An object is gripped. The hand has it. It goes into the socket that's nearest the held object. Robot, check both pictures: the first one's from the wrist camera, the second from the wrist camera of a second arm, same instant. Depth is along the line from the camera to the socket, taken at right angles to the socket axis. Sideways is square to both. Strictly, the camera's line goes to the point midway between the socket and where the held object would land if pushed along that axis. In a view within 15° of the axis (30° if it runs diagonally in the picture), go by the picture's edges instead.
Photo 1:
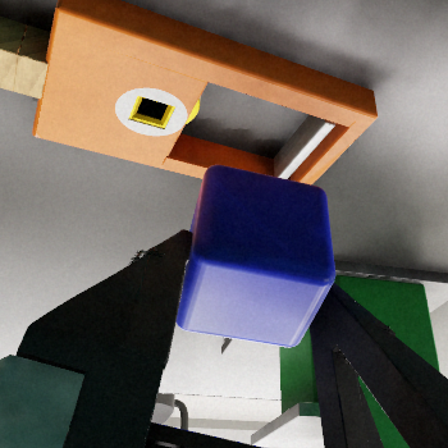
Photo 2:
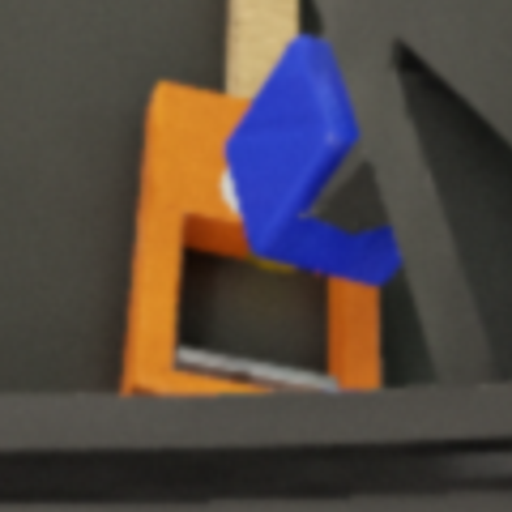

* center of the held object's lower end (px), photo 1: [254, 212]
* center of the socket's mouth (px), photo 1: [254, 143]
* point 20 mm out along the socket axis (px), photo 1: [255, 186]
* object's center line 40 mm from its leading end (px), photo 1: [251, 307]
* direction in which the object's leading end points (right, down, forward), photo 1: [0.01, -0.67, 0.74]
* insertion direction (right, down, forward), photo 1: [-0.01, -0.84, 0.54]
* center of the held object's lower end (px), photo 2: [299, 221]
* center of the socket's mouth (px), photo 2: [262, 303]
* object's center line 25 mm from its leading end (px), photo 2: [350, 147]
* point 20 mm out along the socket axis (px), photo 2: [285, 252]
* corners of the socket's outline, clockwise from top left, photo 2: [183, 209], [345, 242], [346, 403], [172, 369]
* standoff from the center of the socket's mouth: 31.1 mm
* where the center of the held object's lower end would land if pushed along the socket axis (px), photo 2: [263, 303]
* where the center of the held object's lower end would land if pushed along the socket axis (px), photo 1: [254, 142]
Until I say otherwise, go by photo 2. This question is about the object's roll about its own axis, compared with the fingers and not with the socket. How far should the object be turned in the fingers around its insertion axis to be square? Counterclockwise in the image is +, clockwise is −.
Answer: -9.9°
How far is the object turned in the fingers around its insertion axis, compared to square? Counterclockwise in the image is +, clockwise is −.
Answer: 9.9°
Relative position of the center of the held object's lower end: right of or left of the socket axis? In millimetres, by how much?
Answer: right, 0.2 mm
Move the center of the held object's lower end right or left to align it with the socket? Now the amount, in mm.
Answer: left, 0.2 mm
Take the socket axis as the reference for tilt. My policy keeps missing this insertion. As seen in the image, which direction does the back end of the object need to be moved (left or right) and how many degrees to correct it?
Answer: Left, 10.2 degrees
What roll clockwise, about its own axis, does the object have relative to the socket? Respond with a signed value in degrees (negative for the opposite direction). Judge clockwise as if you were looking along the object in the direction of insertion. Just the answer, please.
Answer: -10.3
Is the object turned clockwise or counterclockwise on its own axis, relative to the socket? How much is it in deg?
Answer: counterclockwise, 10.3°
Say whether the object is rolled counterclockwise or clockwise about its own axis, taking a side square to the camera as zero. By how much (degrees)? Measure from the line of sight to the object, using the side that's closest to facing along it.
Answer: counterclockwise, 33.9°
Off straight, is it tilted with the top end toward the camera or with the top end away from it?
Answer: Top away
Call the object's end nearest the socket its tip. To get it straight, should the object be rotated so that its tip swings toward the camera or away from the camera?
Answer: Away from the camera
